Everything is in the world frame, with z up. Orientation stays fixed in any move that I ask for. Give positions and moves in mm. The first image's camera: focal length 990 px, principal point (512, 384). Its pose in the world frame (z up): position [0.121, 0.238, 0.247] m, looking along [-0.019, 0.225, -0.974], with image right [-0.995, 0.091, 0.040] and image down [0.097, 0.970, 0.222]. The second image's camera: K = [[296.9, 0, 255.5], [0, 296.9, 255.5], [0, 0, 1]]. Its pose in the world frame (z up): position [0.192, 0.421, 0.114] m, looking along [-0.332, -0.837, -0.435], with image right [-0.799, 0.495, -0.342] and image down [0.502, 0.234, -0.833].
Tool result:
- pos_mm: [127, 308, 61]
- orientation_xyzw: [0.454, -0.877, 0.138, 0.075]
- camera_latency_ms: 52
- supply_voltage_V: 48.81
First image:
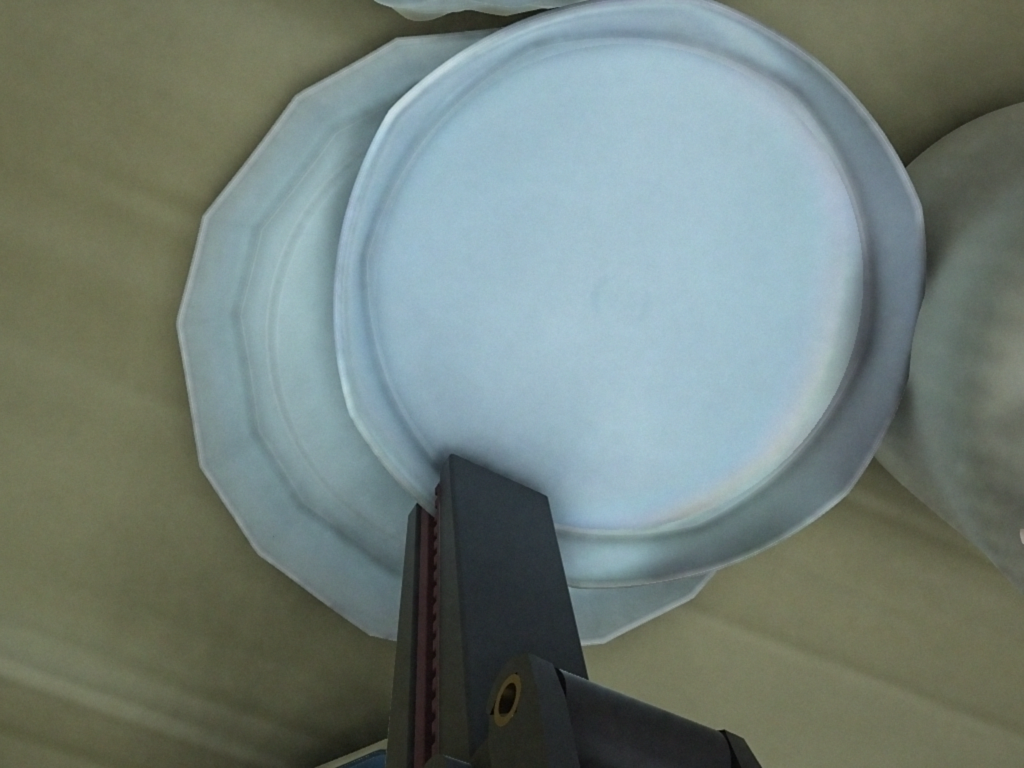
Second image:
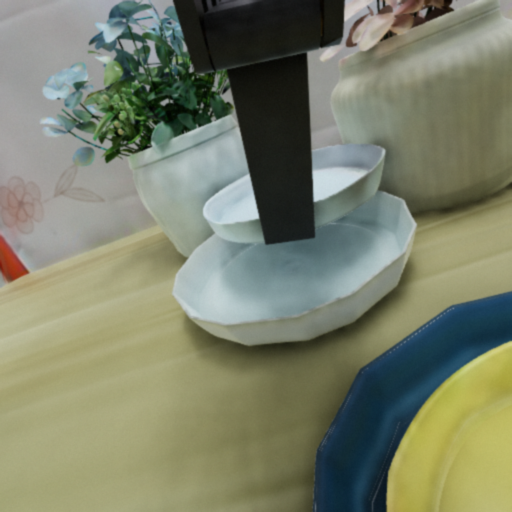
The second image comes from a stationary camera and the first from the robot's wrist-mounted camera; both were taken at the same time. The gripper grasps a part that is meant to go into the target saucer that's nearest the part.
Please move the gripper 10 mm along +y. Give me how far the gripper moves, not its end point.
[0, 10, 0]
